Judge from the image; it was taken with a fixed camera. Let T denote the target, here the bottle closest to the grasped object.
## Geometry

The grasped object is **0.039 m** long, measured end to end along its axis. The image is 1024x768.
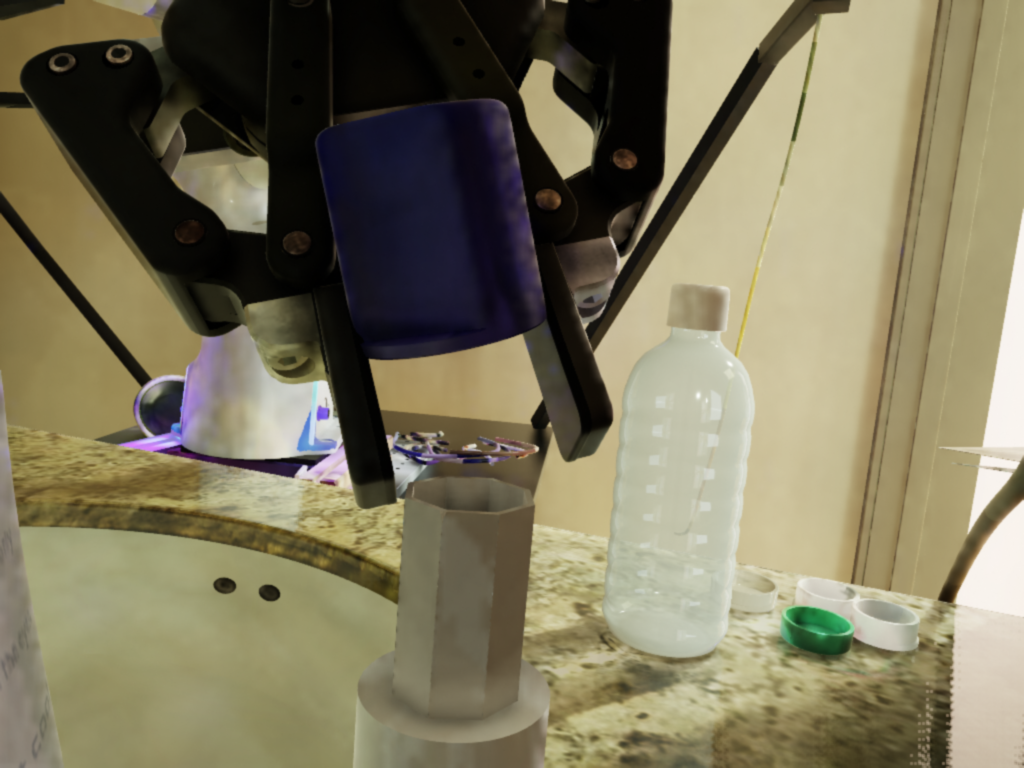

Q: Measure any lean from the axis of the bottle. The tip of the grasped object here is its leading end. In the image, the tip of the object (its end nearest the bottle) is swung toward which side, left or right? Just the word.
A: right
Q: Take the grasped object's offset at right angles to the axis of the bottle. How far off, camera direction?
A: 11.4 mm too far from the camera.
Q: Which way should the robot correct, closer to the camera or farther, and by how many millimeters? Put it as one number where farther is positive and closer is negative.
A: -11.4 mm
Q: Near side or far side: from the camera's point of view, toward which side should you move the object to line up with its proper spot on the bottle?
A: Near side
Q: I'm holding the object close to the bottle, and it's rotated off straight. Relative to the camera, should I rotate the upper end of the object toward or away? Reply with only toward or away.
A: away
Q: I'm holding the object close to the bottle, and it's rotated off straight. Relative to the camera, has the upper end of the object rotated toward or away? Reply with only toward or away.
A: toward
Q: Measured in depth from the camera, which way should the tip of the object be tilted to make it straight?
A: Toward the camera
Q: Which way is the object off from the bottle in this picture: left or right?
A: left
